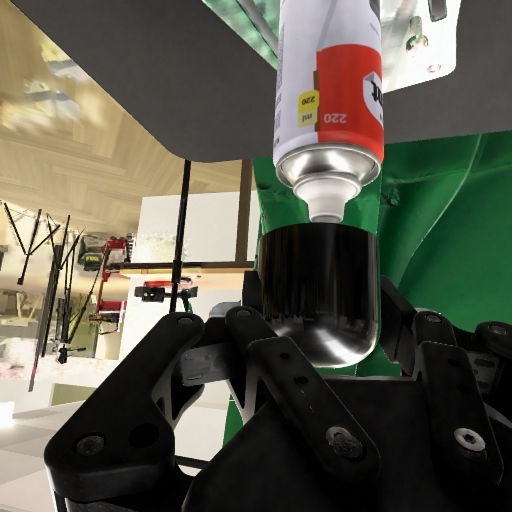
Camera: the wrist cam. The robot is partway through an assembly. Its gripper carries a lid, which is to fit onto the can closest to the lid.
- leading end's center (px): [317, 245]
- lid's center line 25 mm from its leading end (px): [316, 299]
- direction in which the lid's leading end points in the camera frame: [0.06, -0.95, 0.31]
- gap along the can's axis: 13 mm
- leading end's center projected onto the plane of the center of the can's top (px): [317, 218]
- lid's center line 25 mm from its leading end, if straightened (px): [316, 300]
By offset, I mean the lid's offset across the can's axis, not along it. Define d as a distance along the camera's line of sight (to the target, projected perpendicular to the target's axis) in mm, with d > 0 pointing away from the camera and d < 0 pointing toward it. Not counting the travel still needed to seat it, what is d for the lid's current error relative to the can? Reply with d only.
-4
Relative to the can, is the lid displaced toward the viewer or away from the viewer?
Toward the viewer
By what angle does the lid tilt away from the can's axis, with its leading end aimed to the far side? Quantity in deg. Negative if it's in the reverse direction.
5
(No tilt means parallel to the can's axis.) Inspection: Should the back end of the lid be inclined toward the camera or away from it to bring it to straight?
The back end should be inclined 5° away from the camera.
